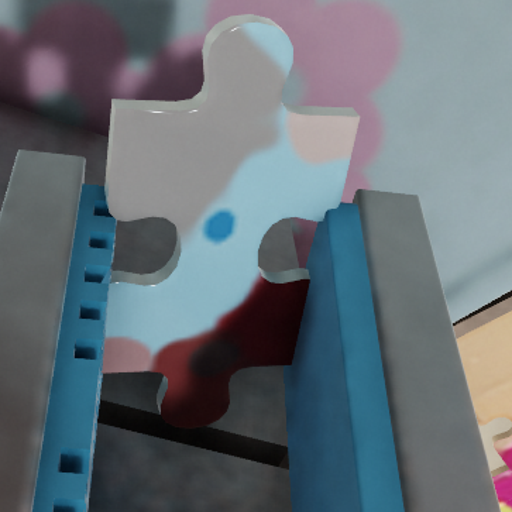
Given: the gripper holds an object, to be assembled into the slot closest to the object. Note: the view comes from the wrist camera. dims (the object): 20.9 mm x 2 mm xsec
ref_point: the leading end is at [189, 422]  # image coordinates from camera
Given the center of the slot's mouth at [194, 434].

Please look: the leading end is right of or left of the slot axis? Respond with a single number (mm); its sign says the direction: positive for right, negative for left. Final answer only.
-1.0

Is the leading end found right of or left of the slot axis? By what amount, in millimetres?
1.0 mm left

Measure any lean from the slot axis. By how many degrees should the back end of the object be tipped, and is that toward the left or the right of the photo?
14°, toward the right.

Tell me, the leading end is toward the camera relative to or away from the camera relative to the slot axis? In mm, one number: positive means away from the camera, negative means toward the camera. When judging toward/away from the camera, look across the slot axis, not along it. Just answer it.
-2.4

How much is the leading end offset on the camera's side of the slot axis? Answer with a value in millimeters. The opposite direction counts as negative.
2.4

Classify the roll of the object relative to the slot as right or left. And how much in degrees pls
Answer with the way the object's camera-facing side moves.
10° right

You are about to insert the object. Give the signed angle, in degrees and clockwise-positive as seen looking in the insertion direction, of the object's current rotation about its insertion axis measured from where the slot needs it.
-10°

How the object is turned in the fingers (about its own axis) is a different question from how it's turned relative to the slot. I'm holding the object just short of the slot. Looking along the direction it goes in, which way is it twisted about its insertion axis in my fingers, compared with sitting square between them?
Counterclockwise

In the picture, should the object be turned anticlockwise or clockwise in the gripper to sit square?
clockwise
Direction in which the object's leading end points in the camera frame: [-0.14, 0.83, 0.54]
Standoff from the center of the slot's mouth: 3.1 mm
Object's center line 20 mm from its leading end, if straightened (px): [267, 269]
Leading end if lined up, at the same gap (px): [205, 414]
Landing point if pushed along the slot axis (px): [179, 443]
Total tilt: 14°
